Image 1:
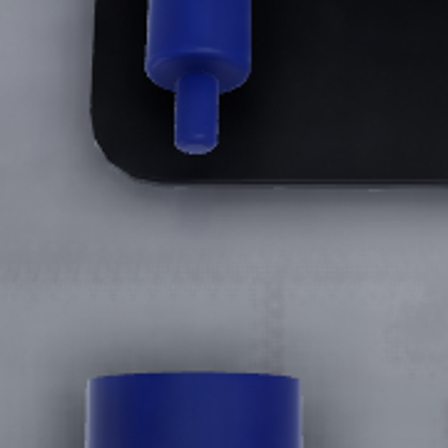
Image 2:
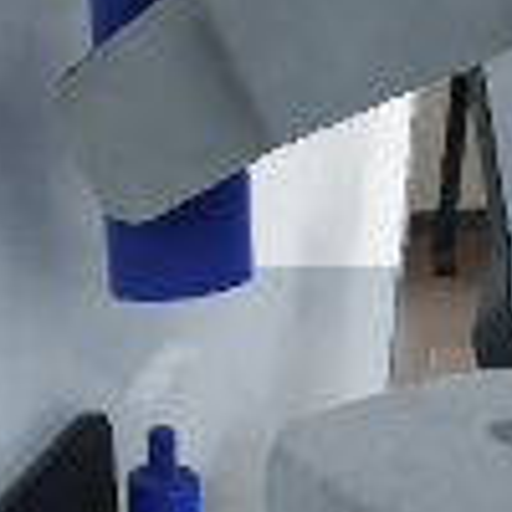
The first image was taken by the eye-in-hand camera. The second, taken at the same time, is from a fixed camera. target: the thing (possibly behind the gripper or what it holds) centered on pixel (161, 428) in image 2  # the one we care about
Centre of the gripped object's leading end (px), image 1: (194, 381)
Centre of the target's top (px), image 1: (195, 149)
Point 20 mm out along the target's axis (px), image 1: (192, 352)
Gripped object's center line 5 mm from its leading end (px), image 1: (194, 441)
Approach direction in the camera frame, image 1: [0.00, -0.92, 0.39]
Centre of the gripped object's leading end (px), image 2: (178, 281)
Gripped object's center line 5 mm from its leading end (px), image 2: (176, 245)
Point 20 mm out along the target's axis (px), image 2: (156, 302)
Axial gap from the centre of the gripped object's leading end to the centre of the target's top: 23.0 mm
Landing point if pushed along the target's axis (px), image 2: (183, 431)
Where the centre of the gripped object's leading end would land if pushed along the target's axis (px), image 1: (197, 137)
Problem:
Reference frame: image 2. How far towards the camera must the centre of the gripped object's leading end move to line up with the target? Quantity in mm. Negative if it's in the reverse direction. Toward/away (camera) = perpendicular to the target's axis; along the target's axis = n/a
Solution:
-1.1
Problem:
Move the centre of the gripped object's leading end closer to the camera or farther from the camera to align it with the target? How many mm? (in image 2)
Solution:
Farther, 1.1 mm
